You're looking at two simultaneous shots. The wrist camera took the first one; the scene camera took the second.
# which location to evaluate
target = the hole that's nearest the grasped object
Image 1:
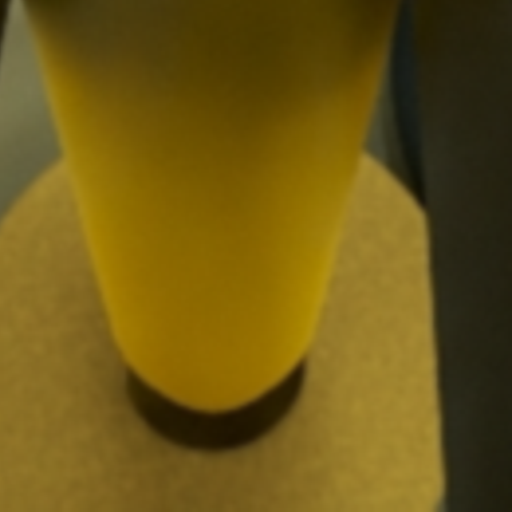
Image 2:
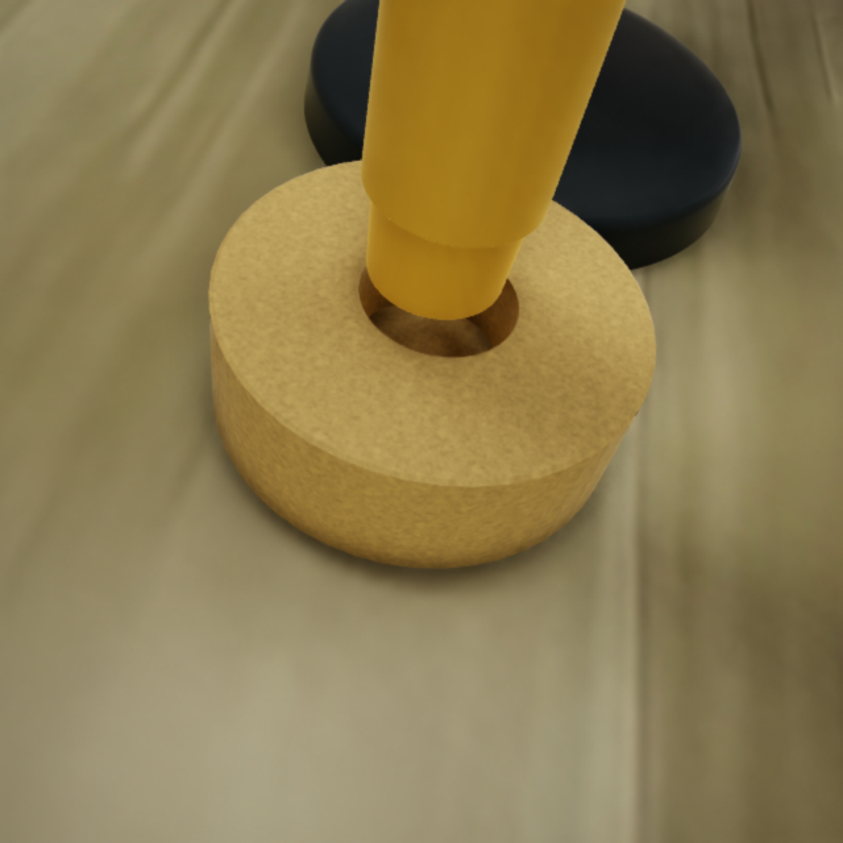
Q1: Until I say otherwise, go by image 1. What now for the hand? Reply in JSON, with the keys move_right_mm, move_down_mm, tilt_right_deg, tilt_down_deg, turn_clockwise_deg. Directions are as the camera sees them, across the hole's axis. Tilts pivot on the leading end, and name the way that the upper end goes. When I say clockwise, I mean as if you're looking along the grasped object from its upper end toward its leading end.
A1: {"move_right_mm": -0.1, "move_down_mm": 2.4, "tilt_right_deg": 0, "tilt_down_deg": 0, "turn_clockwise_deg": 0}
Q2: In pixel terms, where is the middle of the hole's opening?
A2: (213, 351)
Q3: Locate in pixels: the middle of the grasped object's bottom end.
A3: (214, 328)
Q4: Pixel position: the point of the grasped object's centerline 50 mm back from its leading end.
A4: (214, 230)
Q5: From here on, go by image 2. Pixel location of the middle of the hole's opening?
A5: (439, 296)
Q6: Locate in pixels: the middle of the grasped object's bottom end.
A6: (434, 271)
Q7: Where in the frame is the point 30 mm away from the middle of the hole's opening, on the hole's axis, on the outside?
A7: (474, 154)
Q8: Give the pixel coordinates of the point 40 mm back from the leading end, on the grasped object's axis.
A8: (485, 60)
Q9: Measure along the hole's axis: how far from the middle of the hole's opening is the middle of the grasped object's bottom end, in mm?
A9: 4.0 mm
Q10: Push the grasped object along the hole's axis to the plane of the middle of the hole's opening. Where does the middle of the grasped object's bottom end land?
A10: (430, 288)
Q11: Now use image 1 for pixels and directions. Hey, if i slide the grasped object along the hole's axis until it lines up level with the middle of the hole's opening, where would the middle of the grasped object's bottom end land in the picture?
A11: (214, 335)
